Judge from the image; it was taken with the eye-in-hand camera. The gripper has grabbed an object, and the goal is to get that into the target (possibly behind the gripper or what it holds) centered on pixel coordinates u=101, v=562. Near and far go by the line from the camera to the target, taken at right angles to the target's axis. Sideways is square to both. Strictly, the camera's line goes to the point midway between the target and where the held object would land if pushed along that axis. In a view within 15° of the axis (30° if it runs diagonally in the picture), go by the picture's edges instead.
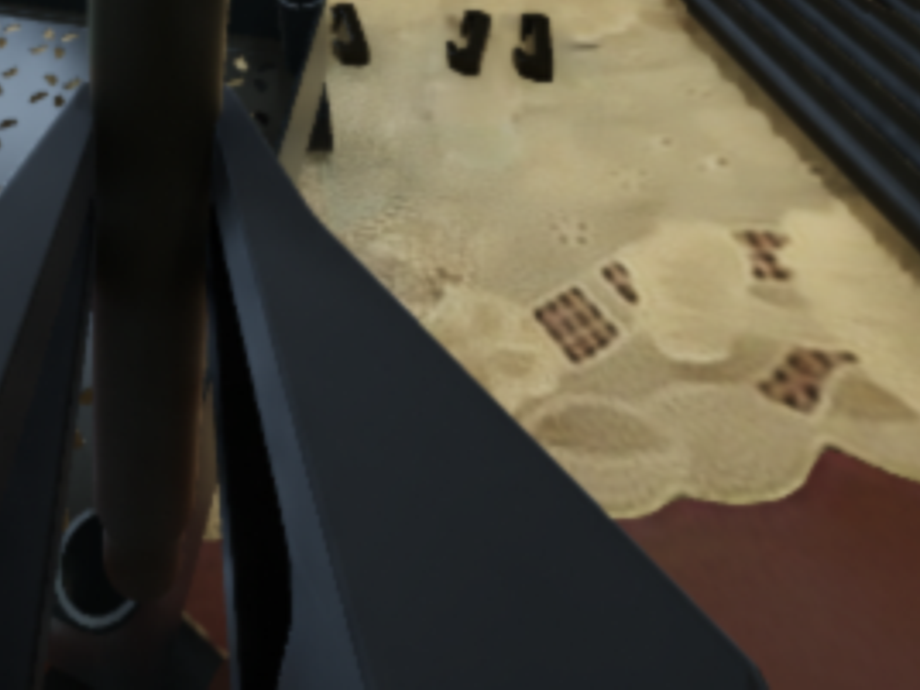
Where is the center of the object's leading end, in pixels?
[142, 555]
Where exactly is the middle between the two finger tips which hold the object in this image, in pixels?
[155, 115]
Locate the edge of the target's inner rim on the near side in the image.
[116, 608]
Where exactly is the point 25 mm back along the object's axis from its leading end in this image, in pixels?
[145, 459]
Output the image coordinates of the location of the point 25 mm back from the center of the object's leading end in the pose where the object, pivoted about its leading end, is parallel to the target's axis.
[118, 479]
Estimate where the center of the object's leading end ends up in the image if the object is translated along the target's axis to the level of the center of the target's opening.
[148, 573]
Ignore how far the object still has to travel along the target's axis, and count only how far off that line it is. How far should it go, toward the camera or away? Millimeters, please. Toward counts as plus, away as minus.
-5.6 mm
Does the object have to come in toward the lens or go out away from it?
out
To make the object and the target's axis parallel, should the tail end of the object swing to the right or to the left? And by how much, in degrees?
left, 11°
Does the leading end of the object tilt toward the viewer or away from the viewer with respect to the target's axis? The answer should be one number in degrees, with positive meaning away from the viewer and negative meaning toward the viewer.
-1
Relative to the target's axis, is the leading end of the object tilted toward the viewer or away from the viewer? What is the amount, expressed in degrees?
toward, 1°
